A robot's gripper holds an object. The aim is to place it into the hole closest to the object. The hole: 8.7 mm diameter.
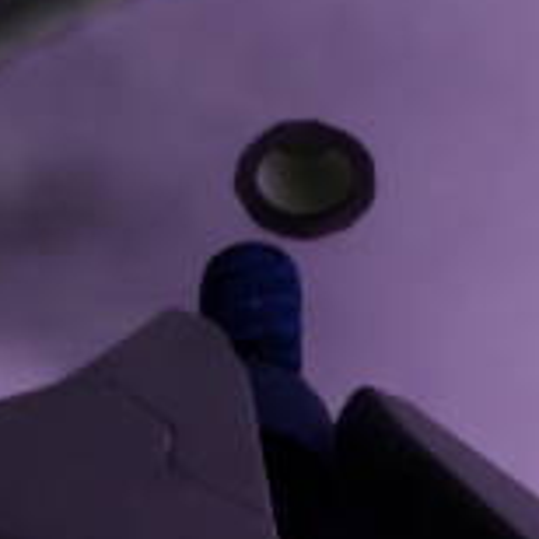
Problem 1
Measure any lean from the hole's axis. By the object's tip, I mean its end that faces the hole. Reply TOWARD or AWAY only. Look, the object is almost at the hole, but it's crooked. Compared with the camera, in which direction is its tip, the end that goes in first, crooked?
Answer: AWAY
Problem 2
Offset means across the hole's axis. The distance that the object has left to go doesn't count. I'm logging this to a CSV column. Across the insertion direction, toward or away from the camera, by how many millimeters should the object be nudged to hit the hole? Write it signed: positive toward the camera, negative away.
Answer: -0.6
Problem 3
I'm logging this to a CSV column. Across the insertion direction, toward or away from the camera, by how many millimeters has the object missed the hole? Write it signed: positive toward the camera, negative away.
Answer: 0.6
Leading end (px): (251, 284)
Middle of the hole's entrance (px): (306, 181)
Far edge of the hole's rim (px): (305, 221)
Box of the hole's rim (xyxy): [256, 140, 355, 221]
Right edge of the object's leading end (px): (302, 284)
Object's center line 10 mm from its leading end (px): (248, 353)
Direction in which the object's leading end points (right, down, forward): [-0.01, -0.45, 0.89]
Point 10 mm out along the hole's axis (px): (307, 250)
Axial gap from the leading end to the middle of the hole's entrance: 15.3 mm
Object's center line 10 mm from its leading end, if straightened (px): (249, 364)
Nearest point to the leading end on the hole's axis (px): (307, 289)
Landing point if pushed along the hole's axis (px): (253, 175)
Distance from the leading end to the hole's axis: 4.7 mm
